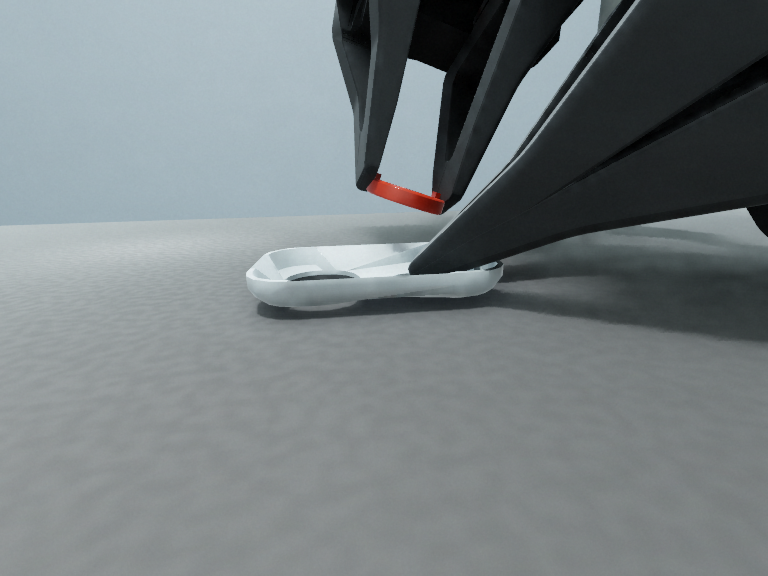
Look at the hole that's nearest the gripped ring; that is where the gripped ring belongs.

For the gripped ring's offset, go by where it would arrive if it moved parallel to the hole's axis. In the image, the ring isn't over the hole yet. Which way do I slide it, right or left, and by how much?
Left, 7.5 mm

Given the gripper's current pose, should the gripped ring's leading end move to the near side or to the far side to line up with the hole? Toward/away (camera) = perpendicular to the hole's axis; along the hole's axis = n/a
Near side

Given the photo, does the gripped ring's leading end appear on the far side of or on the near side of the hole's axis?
Far side

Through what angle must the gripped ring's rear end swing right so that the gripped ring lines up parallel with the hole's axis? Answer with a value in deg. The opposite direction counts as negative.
-18.6
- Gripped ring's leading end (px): [402, 202]
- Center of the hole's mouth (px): [374, 259]
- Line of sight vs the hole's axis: 78.1°
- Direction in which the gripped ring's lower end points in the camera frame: [-0.30, 0.92, 0.27]
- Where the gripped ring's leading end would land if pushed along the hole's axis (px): [402, 241]
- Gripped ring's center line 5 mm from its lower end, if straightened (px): [401, 184]
